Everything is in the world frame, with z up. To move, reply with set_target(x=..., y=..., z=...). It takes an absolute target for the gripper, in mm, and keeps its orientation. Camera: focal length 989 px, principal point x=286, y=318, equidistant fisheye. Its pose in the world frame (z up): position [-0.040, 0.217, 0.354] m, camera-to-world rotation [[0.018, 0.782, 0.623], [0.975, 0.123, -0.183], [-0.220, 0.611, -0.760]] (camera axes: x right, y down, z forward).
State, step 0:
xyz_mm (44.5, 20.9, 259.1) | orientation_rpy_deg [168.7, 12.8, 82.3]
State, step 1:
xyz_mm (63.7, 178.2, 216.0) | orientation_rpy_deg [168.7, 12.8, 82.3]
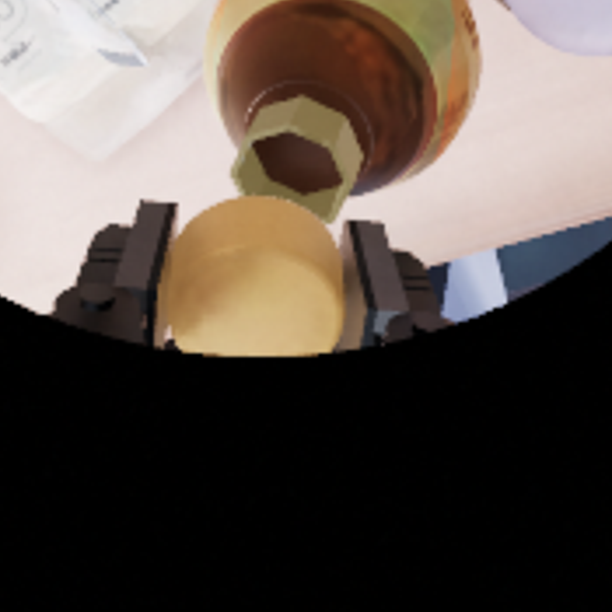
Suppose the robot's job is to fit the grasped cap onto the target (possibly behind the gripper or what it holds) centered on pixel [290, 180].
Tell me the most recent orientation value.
[168.7, 12.8, 82.3]

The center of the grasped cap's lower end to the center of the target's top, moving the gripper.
set_target(x=62.1, y=178.4, z=188.2)

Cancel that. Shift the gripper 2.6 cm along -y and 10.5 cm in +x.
set_target(x=168.7, y=152.2, z=216.0)

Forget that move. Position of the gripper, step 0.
(44.5, 20.9, 259.1)
